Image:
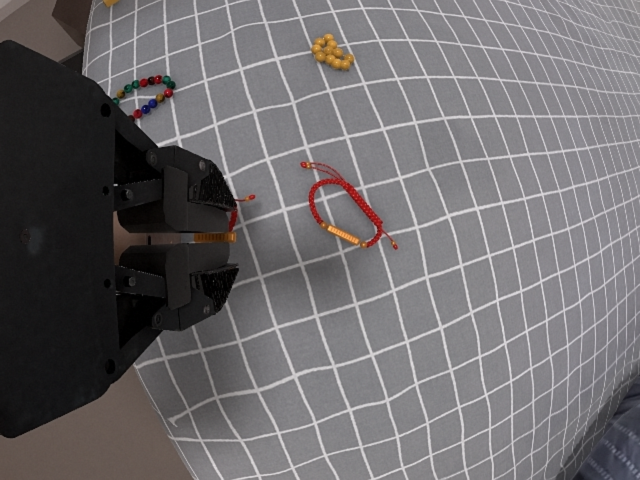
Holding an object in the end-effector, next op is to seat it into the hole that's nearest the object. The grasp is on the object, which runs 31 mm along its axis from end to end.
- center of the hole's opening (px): [149, 241]
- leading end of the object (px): [194, 237]
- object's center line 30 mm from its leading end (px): [235, 237]
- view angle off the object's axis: 63°
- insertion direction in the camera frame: [-0.99, 0.00, -0.12]
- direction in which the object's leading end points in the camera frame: [-1.00, 0.00, 0.07]
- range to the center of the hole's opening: 22.7 cm
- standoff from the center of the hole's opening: 34.0 mm
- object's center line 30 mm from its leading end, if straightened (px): [237, 237]

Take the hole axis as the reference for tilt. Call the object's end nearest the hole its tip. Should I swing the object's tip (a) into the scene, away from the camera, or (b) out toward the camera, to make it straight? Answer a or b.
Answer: b

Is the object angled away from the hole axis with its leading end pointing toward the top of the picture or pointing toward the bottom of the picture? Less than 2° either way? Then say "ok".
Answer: ok

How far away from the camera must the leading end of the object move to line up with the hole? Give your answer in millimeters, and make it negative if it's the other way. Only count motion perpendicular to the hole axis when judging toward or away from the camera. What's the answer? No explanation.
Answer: 0.1
